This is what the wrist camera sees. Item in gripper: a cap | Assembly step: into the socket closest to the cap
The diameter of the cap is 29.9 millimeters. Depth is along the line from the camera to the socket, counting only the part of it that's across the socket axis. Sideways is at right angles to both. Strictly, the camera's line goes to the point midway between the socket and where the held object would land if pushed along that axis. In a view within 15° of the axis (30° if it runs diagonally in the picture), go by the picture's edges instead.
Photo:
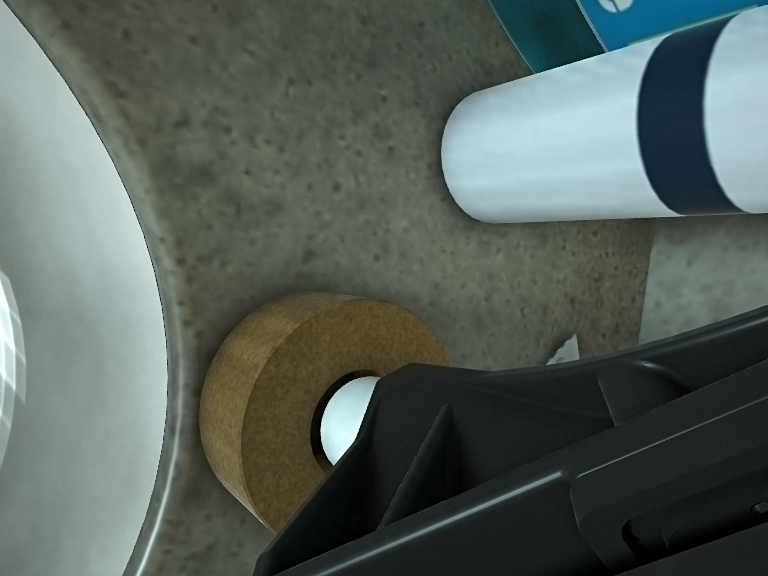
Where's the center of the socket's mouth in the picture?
[361, 425]
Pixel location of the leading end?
[363, 424]
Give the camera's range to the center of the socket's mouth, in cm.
19.1 cm
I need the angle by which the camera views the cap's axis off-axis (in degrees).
32
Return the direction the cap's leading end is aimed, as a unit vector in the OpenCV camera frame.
[-0.51, -0.02, 0.86]
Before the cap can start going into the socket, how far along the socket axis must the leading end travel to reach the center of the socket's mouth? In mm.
1.6 mm
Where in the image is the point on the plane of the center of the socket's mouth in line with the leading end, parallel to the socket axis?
[360, 423]
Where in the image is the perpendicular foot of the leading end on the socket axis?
[363, 427]
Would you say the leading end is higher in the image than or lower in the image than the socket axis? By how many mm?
0.5 mm higher
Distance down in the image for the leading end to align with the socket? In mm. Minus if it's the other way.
0.5
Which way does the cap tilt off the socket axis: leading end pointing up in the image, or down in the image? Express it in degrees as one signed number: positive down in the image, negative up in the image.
1
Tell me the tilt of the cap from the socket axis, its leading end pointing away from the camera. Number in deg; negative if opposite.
4
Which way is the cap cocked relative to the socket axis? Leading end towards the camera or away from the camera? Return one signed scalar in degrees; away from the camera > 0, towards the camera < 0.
4
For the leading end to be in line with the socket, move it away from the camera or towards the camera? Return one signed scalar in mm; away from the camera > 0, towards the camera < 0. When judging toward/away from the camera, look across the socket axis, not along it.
0.6
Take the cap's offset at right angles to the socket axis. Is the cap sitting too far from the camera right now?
No
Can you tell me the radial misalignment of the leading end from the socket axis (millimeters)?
0.8
